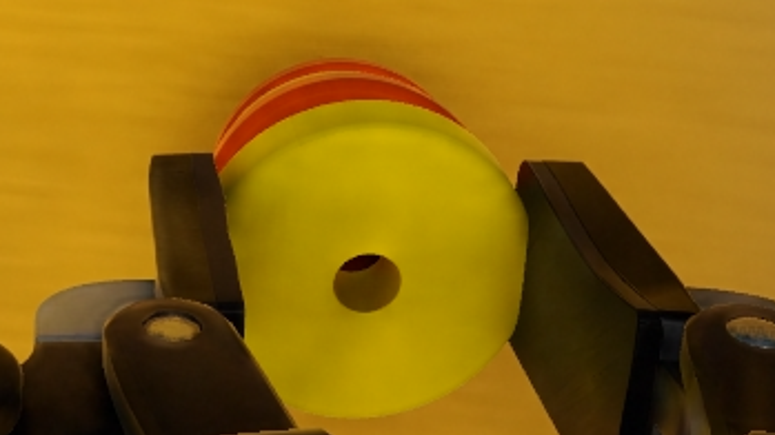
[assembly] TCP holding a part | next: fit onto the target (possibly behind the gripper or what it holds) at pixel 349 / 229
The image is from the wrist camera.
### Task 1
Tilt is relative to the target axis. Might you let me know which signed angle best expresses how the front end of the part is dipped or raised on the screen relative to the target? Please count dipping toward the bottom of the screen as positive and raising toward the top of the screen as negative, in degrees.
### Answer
-15°
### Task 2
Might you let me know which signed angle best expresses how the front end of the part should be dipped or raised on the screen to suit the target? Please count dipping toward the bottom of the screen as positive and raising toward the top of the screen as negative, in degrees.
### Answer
+15°
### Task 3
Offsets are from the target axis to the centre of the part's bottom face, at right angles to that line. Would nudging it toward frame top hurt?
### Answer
Yes
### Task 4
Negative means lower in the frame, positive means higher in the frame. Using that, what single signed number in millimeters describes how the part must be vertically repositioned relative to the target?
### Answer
-1.4 mm
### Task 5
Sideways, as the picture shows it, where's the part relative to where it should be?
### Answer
Too far left
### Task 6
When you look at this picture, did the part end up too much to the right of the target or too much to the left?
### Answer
left
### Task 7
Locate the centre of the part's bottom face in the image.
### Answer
(353, 243)
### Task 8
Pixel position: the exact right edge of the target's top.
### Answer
(503, 232)
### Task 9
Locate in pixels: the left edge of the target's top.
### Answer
(198, 226)
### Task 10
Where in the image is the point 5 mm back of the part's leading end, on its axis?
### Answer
(360, 264)
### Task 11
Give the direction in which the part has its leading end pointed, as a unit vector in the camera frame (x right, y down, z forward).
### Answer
[-0.01, -0.42, 0.91]
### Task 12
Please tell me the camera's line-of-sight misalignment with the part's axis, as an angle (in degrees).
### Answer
31
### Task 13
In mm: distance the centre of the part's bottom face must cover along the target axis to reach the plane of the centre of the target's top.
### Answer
Can't tell exactly when looking along the axis: probably 6 to 26 mm. A look from the side would settle it.
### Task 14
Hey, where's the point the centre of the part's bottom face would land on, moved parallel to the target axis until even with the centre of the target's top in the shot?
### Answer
(344, 218)
